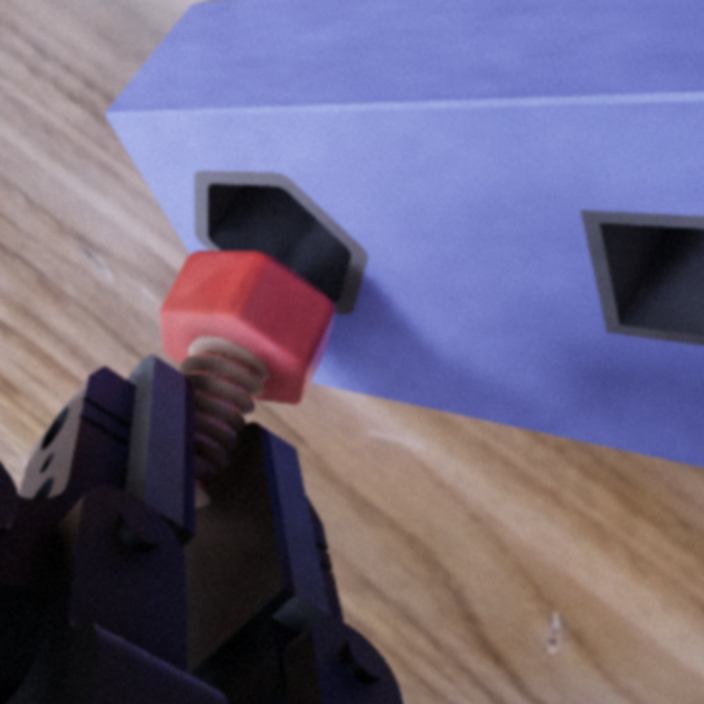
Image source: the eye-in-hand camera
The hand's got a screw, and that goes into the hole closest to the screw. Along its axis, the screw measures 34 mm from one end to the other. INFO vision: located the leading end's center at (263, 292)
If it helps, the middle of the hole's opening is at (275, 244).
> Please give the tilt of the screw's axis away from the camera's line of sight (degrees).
61°
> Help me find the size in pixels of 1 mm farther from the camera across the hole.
3.6
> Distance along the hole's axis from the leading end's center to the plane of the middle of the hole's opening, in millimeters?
7.7 mm
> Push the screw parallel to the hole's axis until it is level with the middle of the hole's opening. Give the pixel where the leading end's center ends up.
(290, 253)
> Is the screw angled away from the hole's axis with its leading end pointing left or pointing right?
left
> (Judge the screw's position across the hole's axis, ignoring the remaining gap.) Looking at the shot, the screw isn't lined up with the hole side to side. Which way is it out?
Right
